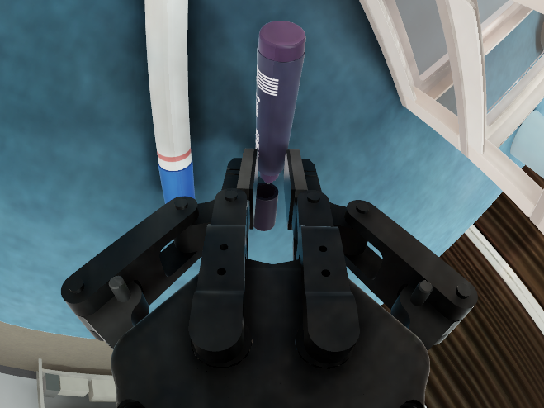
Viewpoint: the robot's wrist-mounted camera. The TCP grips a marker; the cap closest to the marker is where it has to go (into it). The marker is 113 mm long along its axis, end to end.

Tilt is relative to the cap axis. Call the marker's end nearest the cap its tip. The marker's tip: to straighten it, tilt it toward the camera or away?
Toward, by 22°.
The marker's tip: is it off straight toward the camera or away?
Away, by 22°.
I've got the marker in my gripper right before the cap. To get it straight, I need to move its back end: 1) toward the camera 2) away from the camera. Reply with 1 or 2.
2
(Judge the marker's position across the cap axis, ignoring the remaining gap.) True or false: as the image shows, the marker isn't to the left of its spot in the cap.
True
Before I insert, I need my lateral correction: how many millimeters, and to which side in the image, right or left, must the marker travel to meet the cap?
1.6 mm, left
